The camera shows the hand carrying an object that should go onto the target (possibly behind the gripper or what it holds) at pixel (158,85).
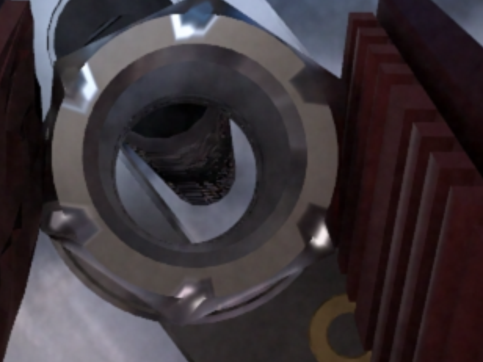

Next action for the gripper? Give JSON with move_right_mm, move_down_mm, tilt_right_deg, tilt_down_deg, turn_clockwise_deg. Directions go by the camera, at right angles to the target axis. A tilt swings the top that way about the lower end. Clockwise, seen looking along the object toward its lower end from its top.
{"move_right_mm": -3.5, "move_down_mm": -10.9, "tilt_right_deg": -6, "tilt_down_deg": -4, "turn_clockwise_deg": 0}
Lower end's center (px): (185,173)
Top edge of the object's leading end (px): (185,26)
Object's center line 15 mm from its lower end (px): (190,163)
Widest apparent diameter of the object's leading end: 297 px
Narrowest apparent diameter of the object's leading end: 294 px
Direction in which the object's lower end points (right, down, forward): [0.00, 0.03, 1.00]

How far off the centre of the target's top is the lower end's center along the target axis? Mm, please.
Unclear when looking along the axis: roughly 0 to 7 mm. A look from the side would help.
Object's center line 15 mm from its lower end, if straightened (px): (172,153)
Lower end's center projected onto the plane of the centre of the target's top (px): (189,178)
